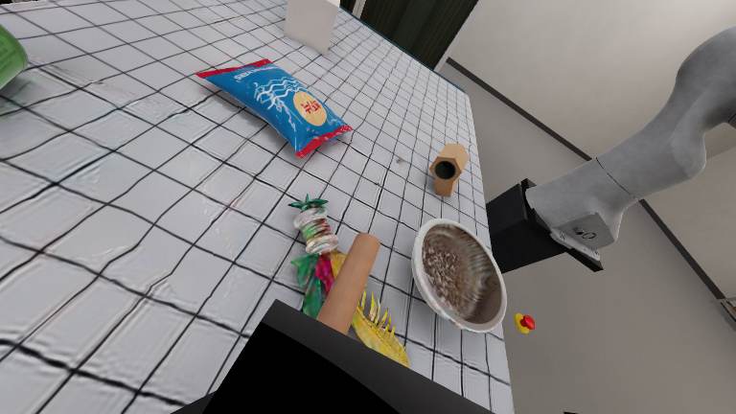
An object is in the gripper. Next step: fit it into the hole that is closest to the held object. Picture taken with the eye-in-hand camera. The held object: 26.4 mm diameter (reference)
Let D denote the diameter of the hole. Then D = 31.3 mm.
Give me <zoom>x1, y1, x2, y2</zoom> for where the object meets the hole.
<zoom>250, 70, 530, 350</zoom>
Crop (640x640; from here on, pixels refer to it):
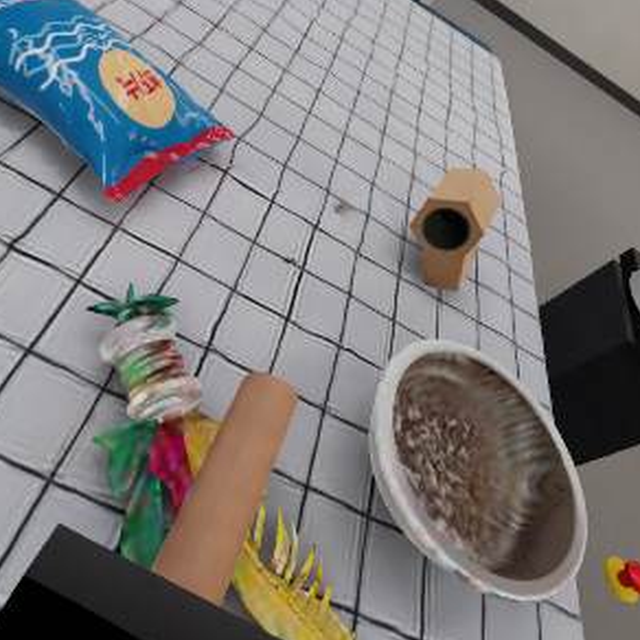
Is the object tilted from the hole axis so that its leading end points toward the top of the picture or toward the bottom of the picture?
up
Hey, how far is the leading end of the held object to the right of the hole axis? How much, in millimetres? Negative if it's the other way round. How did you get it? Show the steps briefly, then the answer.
Leading end at (270, 390), hole at (445, 229)
Gap along the axis ≈ 213.5 mm
Pushed straight in, it lands at (415, 199)
Its miss has a component of 36.2 px to the left
Scale that way ≈ 1.4 px/mm
Offset = 36.2 / 1.4 = 25.9 mm
Answer: -25.9
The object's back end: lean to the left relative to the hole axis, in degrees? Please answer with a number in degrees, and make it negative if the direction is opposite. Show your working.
Leading end at (270, 390)
50 mm back along its center line: (225, 495)
If it were straight, that would be at (204, 477)
The difference has a component of 20.3 px to the right
At about 2.49 px/mm, that's 20.3 / 2.49 = 8.2 mm
Its back end leans asin(8.2 / 50) = 9° that way, so its leading end points to the left
Answer: -9
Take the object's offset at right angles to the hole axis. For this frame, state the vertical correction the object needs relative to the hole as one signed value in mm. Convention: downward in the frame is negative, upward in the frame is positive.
-17.9 mm
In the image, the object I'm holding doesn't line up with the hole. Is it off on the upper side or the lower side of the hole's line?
upper
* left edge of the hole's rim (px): (424, 224)
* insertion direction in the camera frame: [0.49, -0.55, 0.68]
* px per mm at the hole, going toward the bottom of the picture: 1.2
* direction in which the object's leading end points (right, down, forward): [0.34, -0.69, 0.63]
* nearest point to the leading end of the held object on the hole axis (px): (320, 439)
